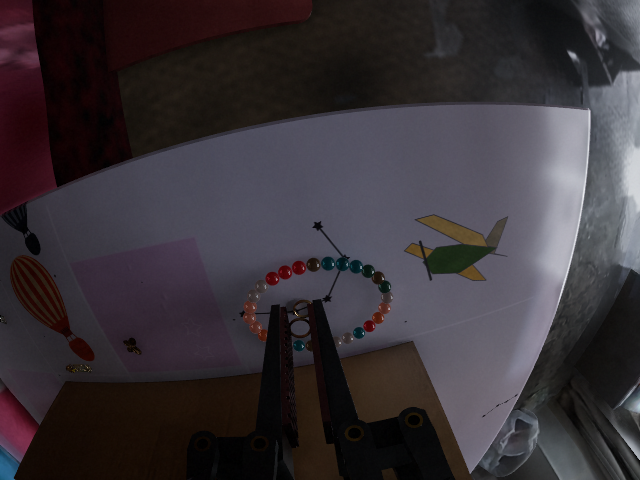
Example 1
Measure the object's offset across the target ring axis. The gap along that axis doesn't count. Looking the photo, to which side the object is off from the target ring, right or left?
Left
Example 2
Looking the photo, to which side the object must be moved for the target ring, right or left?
Right
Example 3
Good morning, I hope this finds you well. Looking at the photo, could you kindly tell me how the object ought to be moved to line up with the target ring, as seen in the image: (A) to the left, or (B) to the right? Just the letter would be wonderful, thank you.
B
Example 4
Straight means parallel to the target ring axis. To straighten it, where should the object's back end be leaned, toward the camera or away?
It should be leaned away from the camera.
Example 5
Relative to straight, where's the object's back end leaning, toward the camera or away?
It's leaning toward the camera.
